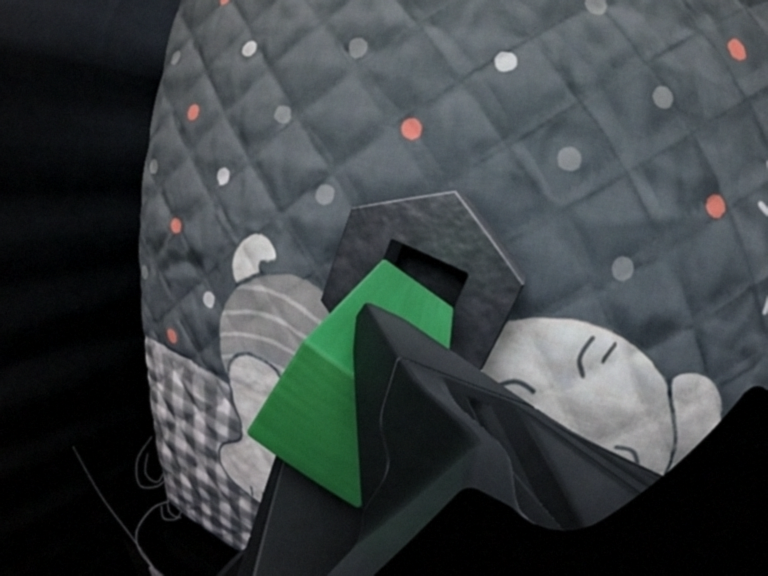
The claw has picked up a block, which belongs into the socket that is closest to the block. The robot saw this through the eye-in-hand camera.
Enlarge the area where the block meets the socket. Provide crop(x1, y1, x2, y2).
crop(130, 130, 550, 550)
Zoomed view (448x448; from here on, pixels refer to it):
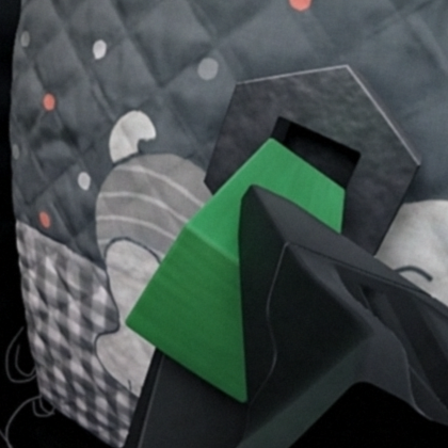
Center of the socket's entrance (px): [302, 174]
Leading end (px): [283, 197]
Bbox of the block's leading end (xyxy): [224, 136, 346, 253]
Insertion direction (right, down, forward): [0.36, -0.18, 0.92]
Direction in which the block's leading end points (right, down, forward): [0.20, -0.27, 0.94]
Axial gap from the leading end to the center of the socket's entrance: 8 mm
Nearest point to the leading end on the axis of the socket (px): [295, 179]
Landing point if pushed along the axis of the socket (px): [291, 191]
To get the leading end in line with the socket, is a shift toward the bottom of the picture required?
No
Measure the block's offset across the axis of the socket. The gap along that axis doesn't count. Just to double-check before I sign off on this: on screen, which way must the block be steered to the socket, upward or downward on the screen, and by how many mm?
Upward, 6 mm
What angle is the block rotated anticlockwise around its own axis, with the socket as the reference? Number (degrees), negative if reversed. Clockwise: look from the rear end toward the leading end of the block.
-13.7
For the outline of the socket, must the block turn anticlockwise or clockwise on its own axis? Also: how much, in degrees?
13.7° anticlockwise
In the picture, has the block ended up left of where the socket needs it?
Yes
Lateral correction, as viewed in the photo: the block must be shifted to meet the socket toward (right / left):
Right
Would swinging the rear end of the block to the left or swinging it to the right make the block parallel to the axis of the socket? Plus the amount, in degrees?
9.6° left
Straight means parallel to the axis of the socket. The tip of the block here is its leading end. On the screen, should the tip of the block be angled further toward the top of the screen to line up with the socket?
No
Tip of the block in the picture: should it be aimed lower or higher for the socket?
lower
